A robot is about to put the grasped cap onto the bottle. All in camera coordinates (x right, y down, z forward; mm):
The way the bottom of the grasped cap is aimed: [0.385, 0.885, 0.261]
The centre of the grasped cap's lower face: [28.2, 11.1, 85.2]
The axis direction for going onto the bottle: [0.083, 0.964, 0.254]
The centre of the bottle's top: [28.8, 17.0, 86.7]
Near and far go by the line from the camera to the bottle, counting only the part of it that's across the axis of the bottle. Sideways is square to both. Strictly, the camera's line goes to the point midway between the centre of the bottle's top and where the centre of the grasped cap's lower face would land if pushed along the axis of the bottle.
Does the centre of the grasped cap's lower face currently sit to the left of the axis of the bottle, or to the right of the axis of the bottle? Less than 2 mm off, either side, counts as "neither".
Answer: neither
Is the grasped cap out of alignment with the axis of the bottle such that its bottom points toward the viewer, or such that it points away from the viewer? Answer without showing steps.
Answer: Away
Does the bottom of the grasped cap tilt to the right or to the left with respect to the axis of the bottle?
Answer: Right
